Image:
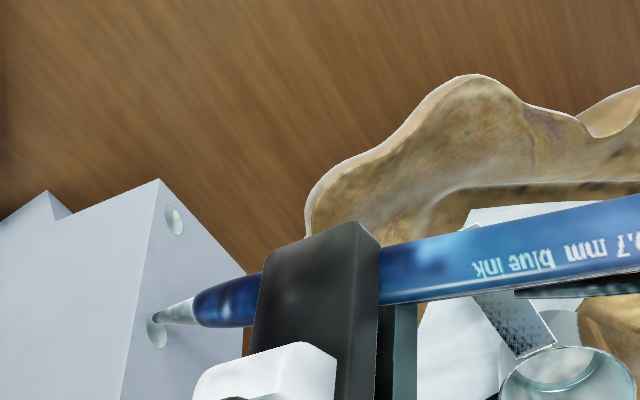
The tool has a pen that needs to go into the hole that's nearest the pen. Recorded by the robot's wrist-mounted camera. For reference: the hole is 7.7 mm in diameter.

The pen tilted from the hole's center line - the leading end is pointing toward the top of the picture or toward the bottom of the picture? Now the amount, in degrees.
up, 6°

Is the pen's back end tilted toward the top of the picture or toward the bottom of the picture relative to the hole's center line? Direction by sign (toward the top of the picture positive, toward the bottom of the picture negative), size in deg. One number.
-6

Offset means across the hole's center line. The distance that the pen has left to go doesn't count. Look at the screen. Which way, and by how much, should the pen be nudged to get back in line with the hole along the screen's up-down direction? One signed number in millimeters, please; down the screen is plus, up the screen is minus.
+2.8 mm

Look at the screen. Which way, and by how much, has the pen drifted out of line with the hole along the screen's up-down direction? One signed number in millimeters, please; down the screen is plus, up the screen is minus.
-2.8 mm

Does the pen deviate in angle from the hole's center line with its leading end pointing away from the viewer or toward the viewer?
away

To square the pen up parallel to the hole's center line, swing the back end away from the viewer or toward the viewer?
away
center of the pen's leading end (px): x=153, y=318
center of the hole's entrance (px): x=157, y=330
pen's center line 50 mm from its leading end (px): x=326, y=289
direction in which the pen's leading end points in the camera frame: [-0.78, 0.21, 0.60]
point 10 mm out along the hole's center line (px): x=194, y=318

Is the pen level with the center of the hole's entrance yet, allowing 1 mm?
yes
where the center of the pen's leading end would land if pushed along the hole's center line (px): x=152, y=319
